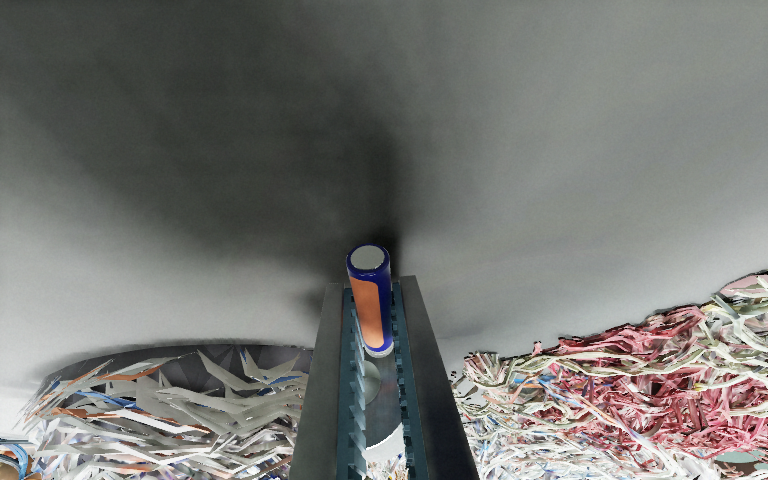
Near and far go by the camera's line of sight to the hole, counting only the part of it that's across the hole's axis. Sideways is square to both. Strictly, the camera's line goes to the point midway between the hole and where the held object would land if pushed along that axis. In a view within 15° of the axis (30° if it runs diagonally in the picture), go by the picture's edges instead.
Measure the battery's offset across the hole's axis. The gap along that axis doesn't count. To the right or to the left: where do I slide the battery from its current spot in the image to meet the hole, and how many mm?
To the left, 11 mm
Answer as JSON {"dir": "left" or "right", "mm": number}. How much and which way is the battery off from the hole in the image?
{"dir": "right", "mm": 11}
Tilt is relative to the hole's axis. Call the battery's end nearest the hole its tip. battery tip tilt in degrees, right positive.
-5
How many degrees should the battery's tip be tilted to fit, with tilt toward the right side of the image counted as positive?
5°
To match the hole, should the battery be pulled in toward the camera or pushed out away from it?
Pulled in
